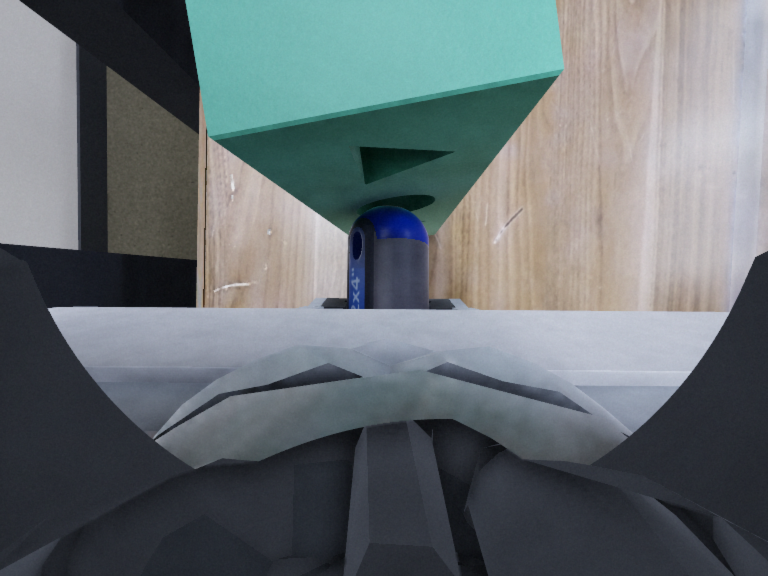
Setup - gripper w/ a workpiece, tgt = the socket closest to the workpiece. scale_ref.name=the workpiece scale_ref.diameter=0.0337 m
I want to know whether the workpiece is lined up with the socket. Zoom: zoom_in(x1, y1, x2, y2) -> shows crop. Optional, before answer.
zoom_in(310, 190, 470, 350)
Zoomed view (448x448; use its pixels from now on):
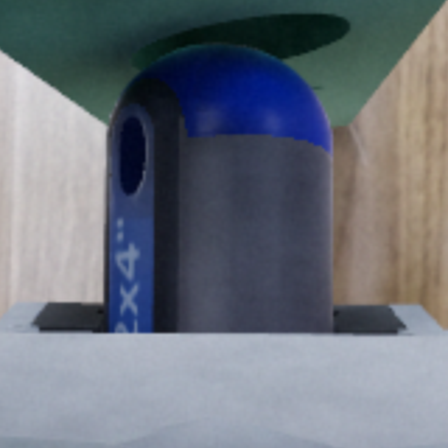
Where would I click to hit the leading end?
(219, 55)
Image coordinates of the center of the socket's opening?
(239, 46)
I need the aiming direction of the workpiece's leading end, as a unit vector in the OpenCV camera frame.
[0.01, -1.00, 0.09]
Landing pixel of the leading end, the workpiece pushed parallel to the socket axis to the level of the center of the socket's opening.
(218, 44)
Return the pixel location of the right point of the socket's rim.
(351, 28)
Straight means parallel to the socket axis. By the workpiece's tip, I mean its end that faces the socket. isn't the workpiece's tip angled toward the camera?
no
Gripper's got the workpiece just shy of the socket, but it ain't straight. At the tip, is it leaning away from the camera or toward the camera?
Away
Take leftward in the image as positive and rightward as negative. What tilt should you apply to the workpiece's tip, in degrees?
8°
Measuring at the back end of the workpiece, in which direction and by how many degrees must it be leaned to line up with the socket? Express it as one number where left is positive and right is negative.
-8°
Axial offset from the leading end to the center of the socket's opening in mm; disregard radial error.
1.6 mm
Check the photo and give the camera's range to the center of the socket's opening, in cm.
14.1 cm
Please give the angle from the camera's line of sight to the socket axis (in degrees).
78°
